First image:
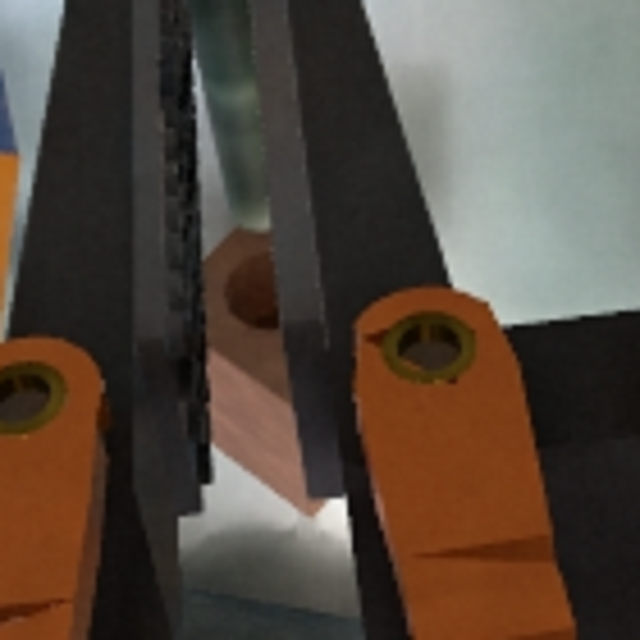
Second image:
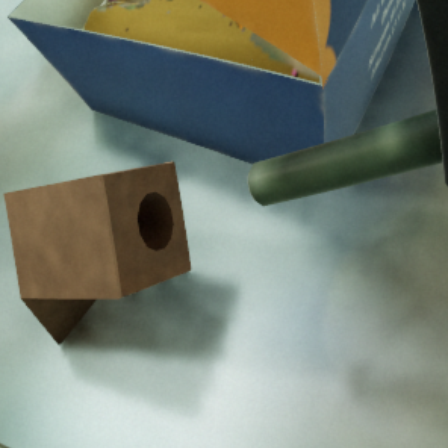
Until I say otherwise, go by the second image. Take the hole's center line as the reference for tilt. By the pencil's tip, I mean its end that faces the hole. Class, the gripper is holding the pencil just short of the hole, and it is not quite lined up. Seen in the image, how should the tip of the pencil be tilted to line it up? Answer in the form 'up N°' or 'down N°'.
up 3°

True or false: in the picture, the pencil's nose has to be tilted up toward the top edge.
True

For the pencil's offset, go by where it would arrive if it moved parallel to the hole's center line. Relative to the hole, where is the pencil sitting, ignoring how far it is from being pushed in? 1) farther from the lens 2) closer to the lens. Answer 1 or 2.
2

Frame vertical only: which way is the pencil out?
Toward the top

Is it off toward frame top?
Yes

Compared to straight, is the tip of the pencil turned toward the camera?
No

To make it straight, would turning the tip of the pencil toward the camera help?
Yes
